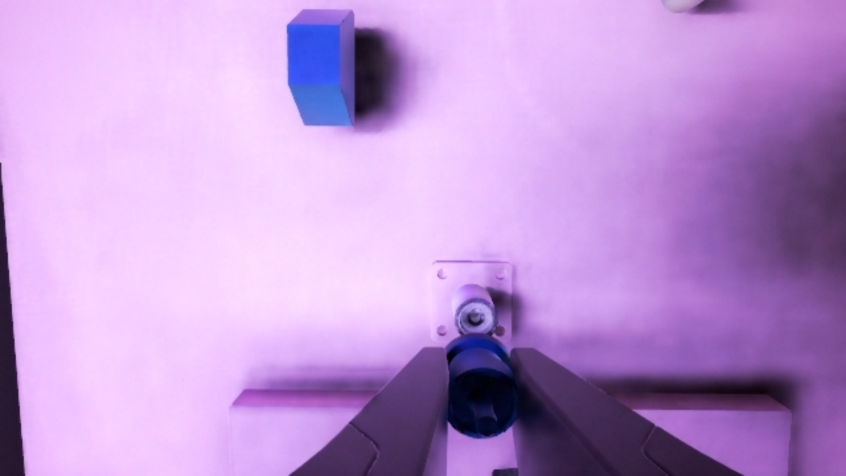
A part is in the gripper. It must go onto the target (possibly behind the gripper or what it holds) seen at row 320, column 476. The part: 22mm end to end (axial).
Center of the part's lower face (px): [474, 366]
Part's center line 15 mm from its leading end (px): [482, 405]
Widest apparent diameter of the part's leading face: 74 px
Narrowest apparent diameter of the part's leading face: 68 px
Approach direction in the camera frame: [0.02, -0.12, 0.99]
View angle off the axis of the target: 15°
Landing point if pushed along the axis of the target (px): [473, 362]

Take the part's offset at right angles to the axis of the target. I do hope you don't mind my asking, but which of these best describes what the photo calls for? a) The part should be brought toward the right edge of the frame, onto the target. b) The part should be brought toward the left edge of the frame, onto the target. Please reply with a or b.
a

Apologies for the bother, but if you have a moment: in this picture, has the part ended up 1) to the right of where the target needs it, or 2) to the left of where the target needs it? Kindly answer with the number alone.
2

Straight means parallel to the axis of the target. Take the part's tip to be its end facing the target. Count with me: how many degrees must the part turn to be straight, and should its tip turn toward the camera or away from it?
6 degrees, away from the camera.

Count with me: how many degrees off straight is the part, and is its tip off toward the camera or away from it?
6 degrees, toward the camera.

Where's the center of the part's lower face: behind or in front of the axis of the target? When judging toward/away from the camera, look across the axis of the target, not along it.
Behind
